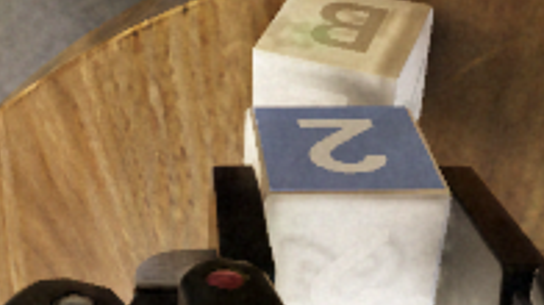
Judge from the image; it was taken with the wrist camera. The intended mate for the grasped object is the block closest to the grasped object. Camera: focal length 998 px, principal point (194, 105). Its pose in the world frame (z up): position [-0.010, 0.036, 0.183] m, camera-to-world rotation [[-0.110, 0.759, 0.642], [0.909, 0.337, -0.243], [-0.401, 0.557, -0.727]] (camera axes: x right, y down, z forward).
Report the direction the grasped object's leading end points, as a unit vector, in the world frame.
[0.21, -0.41, -0.88]

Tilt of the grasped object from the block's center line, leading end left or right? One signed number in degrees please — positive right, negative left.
-22

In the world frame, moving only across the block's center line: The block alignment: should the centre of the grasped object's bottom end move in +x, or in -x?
+x

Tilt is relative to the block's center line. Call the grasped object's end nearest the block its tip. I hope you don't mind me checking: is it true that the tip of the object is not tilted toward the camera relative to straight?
Yes

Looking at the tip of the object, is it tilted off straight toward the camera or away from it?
Away

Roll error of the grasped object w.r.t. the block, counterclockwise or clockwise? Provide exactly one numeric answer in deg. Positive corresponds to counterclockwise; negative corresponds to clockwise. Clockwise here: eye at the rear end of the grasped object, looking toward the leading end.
-2

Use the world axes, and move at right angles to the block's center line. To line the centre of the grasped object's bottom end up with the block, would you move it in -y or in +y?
-y

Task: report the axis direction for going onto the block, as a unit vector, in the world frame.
[0.00, 0.00, -1.00]

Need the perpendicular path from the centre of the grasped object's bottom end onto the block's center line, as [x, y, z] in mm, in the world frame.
[2.1, -5.1, 0.0]

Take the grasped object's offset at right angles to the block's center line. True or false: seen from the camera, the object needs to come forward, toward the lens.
False

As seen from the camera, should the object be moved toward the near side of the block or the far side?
far

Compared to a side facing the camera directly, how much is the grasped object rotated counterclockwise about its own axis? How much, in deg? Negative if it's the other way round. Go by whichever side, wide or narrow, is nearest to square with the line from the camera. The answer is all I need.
-19

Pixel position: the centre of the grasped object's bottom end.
(321, 173)

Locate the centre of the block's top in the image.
(319, 124)

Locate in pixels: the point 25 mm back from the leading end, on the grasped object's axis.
(345, 254)

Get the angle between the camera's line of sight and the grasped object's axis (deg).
33°

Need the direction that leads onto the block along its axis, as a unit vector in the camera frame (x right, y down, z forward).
[0.40, -0.56, 0.73]

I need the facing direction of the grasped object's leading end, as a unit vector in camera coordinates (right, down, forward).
[-0.05, -0.47, 0.88]

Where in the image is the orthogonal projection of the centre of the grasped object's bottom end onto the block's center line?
(293, 172)

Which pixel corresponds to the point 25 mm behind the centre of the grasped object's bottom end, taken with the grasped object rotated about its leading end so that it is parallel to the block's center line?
(275, 264)

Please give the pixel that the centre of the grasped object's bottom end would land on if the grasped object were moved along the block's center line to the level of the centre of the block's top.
(346, 125)
